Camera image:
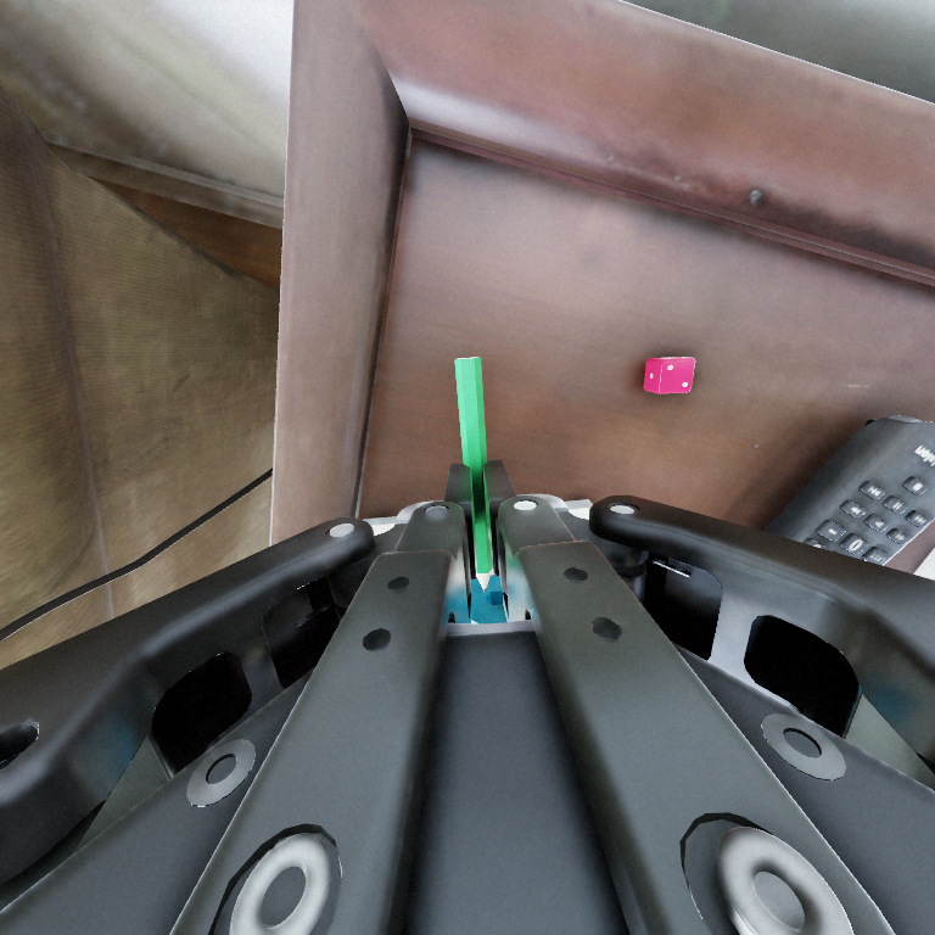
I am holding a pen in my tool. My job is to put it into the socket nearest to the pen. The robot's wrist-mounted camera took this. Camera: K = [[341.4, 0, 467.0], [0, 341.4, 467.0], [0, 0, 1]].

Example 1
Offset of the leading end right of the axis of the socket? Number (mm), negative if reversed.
-4.3

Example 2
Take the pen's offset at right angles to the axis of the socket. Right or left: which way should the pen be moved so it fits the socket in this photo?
right

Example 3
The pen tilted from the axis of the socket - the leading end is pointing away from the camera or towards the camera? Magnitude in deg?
towards, 0.1°

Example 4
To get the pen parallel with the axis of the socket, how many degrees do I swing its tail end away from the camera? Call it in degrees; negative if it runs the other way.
-0.1

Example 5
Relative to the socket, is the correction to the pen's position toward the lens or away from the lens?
Away from the lens
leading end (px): [484, 592]
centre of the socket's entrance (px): [496, 597]
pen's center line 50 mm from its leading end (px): [476, 470]
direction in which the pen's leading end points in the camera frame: [0.08, 0.94, 0.33]
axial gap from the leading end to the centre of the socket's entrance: 7.1 mm
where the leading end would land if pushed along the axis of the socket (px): [485, 607]
